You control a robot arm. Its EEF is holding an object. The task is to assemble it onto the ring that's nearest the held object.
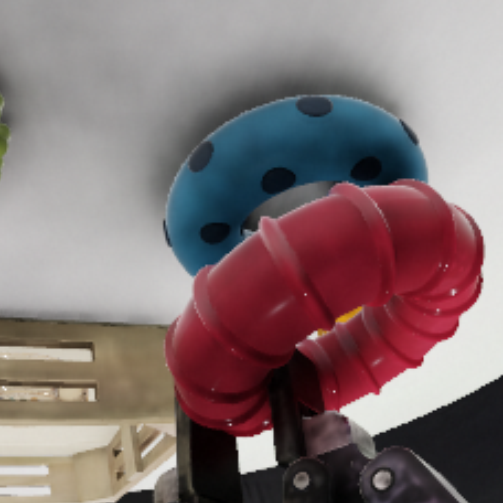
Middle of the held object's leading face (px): (311, 286)
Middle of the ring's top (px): (312, 243)
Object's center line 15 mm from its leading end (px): (334, 326)
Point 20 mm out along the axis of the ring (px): (329, 293)
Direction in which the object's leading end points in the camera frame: [-0.39, -0.75, 0.54]
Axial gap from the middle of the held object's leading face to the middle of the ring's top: 22.6 mm
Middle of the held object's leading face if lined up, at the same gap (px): (331, 299)
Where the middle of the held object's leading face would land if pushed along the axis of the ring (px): (291, 226)
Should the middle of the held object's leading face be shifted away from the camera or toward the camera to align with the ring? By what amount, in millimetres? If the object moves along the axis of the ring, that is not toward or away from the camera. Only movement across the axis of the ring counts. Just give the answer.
13.5 mm away
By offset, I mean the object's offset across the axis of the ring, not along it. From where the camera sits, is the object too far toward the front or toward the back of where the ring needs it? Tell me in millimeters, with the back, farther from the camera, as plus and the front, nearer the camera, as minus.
-13.5 mm
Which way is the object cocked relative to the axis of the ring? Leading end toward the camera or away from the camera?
Away
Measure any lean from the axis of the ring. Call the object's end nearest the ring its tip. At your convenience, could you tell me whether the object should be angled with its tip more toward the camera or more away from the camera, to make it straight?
Toward
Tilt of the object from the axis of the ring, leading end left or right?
Left
